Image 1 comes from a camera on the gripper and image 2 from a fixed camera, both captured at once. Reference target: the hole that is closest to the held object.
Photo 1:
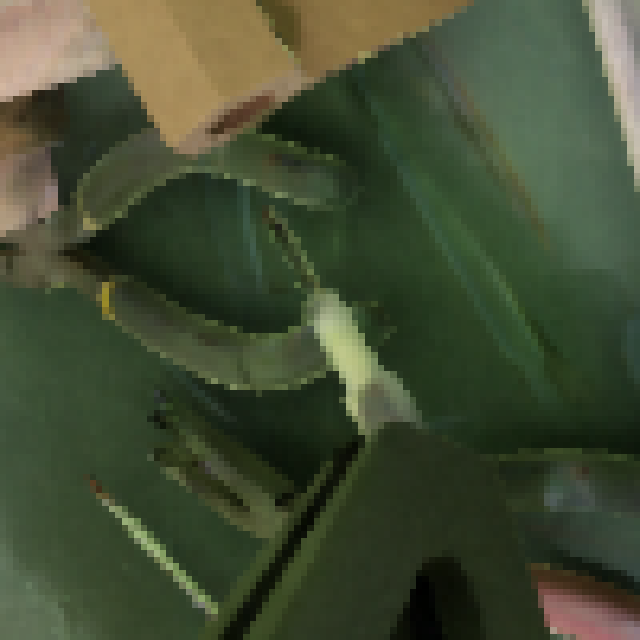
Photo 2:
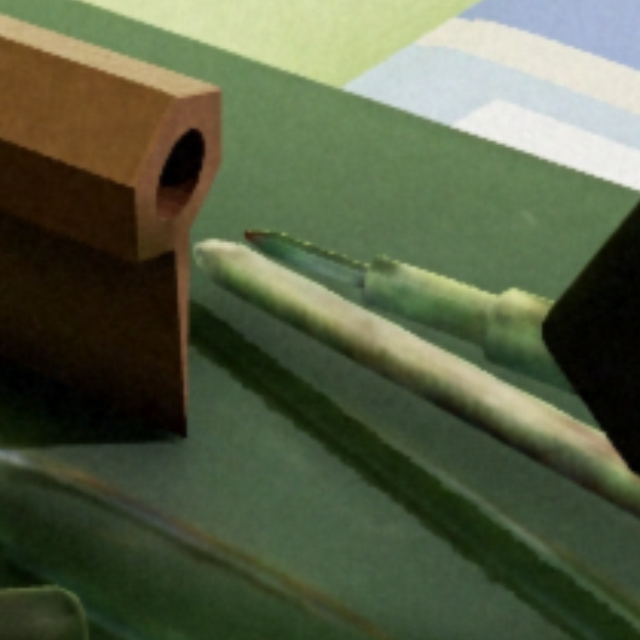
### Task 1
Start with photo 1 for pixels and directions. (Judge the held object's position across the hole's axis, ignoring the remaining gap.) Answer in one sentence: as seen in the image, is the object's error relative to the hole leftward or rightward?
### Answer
Its error is leftward.
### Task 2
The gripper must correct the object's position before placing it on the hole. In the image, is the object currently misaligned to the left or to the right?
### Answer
To the left
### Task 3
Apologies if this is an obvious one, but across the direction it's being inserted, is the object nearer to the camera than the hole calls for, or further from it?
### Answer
further
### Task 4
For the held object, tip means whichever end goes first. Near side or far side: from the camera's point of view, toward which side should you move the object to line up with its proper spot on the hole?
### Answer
Near side
